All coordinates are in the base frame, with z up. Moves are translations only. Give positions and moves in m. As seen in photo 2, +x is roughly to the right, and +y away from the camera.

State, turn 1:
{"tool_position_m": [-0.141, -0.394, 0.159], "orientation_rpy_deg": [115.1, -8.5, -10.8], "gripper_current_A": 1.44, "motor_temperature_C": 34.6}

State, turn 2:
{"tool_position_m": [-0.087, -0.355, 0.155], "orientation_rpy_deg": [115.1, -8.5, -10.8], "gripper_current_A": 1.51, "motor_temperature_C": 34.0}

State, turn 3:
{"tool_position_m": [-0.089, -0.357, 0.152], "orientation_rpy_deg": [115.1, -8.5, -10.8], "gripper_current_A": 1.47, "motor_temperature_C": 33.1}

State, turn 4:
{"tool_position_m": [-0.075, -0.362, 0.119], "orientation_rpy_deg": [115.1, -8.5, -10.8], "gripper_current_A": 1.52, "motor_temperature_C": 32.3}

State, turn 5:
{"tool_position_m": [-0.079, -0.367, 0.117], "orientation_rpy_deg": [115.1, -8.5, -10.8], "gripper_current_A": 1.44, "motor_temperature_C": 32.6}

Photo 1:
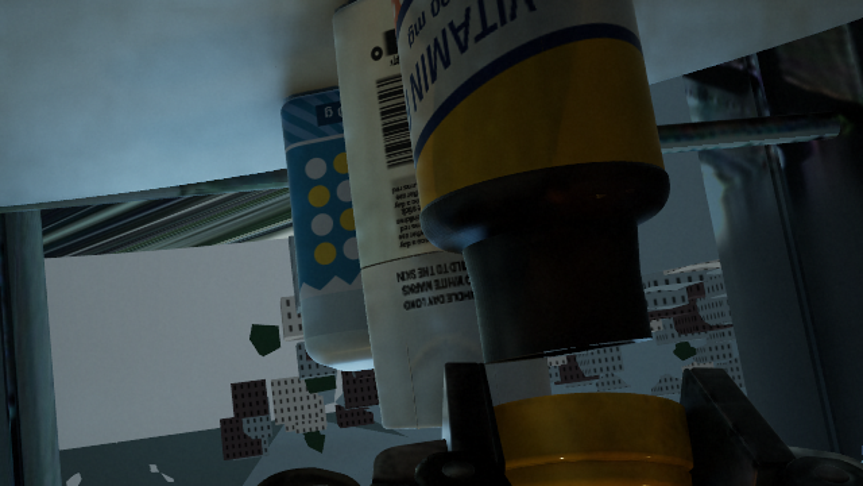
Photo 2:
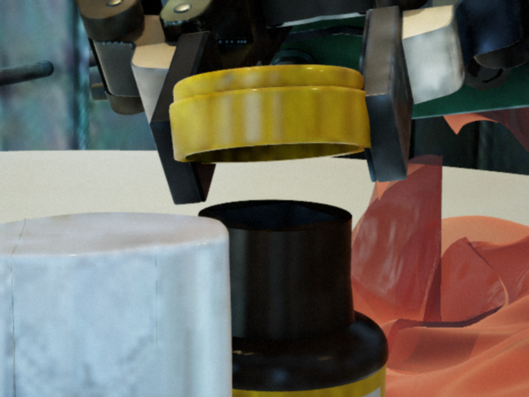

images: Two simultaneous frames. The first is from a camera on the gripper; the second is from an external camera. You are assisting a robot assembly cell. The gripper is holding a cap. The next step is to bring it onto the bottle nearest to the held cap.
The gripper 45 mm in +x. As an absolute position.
[-0.034, -0.367, 0.117]
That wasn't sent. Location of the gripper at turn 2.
[-0.087, -0.355, 0.155]
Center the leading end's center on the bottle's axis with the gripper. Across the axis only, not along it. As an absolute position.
[-0.078, -0.367, 0.117]
